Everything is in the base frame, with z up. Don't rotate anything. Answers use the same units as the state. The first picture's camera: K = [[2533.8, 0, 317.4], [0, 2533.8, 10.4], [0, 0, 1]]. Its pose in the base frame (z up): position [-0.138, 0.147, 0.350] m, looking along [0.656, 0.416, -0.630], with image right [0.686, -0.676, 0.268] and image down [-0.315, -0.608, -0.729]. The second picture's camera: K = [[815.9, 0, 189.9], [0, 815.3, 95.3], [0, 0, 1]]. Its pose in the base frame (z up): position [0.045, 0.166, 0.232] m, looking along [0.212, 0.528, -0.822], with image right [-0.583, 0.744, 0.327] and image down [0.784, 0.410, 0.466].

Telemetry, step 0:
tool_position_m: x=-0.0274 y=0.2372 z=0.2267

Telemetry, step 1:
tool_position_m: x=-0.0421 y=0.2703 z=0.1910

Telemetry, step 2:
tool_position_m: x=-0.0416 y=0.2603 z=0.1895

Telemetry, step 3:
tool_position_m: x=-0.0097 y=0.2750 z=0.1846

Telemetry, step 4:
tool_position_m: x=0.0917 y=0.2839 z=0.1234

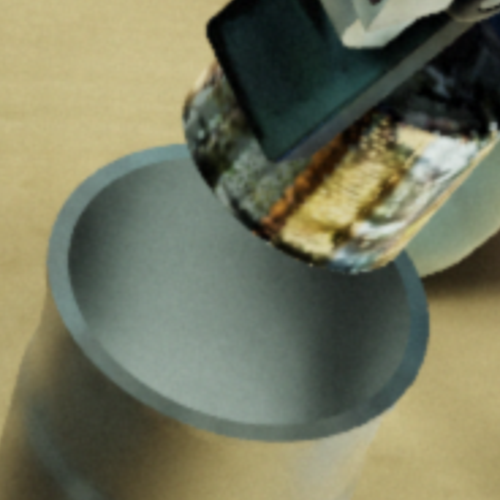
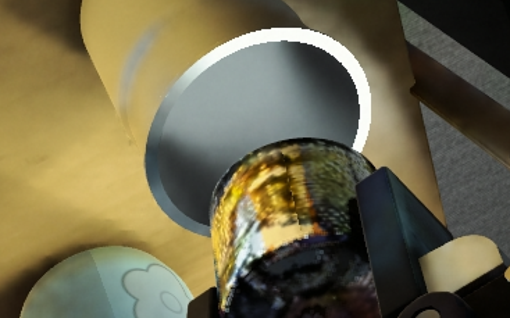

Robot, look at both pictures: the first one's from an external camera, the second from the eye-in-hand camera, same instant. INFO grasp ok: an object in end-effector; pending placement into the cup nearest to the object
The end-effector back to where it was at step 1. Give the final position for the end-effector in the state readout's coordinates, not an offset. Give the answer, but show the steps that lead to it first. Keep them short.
Now at x=0.0917 y=0.2839 z=0.1234
Move by x=-0.1338 y=-0.0136 z=0.0676
x: 0.0917 - 0.1338 = -0.0421
y: 0.2839 - 0.0136 = 0.2703
z: 0.1234 + 0.0676 = 0.1910
So: x=-0.0421 y=0.2703 z=0.1910
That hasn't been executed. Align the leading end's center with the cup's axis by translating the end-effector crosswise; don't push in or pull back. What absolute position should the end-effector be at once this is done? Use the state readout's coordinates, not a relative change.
x=0.0884 y=0.2834 z=0.1234
